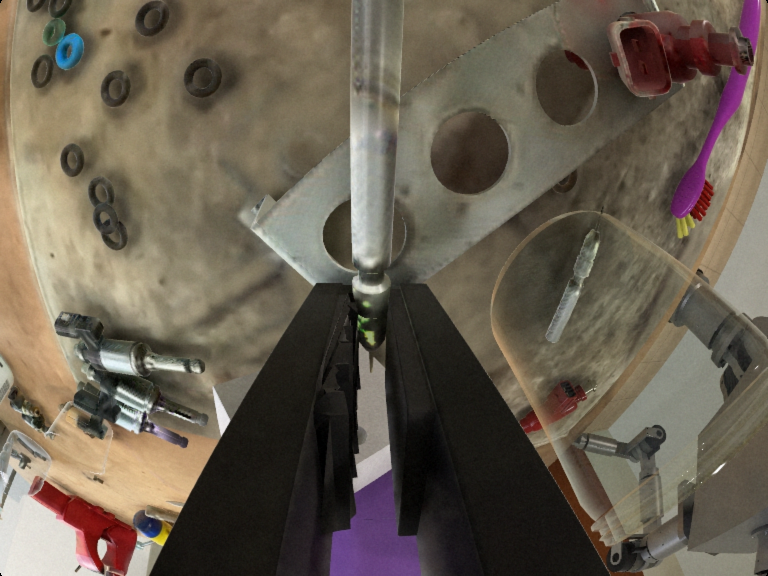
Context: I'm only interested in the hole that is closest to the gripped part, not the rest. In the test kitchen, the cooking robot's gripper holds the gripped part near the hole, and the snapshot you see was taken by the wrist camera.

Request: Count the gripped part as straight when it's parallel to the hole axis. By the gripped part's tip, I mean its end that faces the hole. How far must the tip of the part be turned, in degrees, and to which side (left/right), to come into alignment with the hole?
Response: 11 degrees, left
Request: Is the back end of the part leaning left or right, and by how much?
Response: Left, 11°
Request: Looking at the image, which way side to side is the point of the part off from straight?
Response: Right
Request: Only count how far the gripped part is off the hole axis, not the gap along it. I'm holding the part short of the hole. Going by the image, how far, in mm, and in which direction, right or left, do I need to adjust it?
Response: 2.2 mm, right
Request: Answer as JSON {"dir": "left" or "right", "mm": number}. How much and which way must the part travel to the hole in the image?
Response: {"dir": "right", "mm": 2.2}
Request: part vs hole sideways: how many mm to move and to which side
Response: 2.2 mm, right
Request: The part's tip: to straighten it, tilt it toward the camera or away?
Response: Toward, by 12°.
